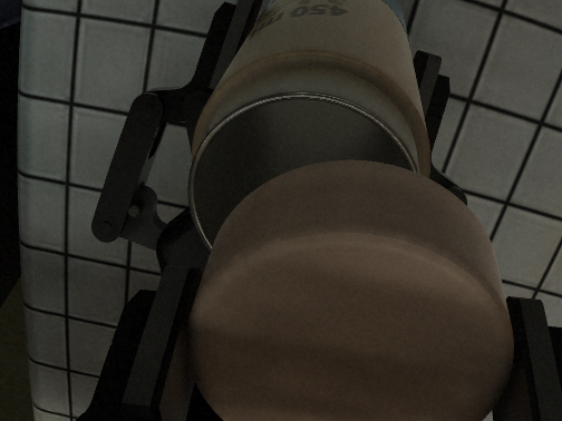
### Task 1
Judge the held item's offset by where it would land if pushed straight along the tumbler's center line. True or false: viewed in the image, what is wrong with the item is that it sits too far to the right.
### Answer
True
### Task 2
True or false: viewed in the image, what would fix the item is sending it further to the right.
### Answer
False
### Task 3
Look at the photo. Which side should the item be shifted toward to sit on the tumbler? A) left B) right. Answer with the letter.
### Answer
A
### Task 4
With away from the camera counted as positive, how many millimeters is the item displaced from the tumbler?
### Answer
8 mm
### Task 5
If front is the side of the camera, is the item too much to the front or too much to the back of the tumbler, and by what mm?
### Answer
Too much to the back, 8 mm.
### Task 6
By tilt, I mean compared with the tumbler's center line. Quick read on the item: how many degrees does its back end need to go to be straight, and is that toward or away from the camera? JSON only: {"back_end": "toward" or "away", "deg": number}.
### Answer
{"back_end": "toward", "deg": 1.5}
